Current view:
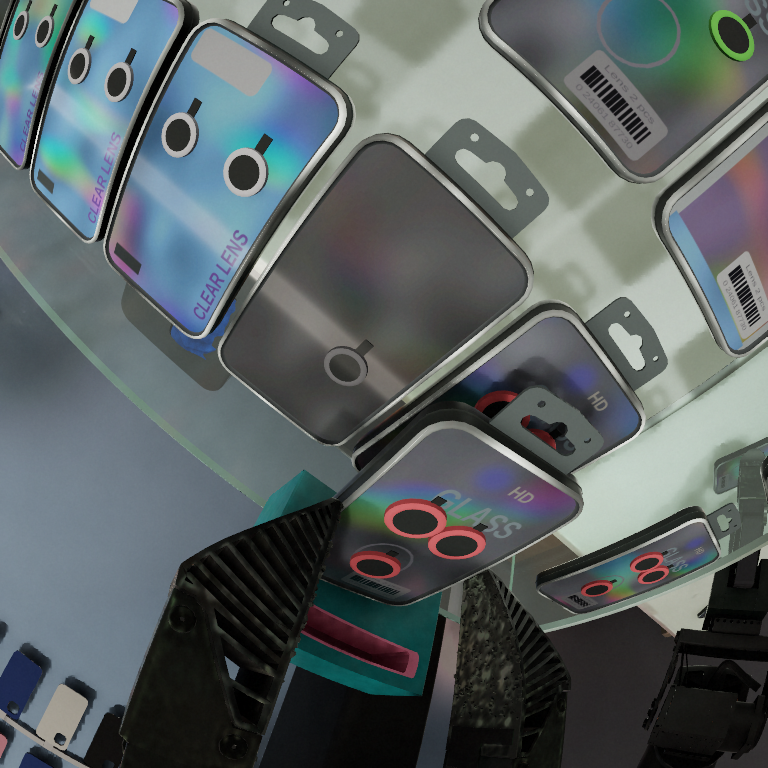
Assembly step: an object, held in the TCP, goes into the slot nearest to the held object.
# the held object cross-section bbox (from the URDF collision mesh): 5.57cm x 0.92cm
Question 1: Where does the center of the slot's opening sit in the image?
(354, 641)
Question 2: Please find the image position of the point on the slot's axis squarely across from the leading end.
(360, 641)
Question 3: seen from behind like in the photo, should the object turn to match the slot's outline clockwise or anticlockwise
clockwise
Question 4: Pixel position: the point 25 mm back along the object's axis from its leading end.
(378, 559)
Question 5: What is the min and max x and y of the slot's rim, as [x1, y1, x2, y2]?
[291, 600, 408, 672]
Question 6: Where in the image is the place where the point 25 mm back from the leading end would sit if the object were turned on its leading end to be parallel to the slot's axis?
(383, 566)
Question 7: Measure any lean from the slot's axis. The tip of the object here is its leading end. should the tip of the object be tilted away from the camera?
no
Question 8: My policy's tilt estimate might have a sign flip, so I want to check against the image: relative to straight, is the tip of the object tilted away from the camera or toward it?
The tip is tilted away from the camera.
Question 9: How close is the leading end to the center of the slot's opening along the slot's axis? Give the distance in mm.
3.7 mm
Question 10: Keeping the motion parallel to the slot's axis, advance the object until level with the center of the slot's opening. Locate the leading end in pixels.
(337, 581)
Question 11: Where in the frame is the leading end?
(342, 579)
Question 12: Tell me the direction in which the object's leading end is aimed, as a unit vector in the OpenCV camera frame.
[-0.56, 0.64, 0.53]
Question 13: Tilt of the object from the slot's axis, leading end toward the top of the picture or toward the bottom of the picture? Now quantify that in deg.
Down, 7°
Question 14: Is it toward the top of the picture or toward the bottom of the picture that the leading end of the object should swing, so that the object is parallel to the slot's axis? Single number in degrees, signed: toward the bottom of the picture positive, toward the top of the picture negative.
-7
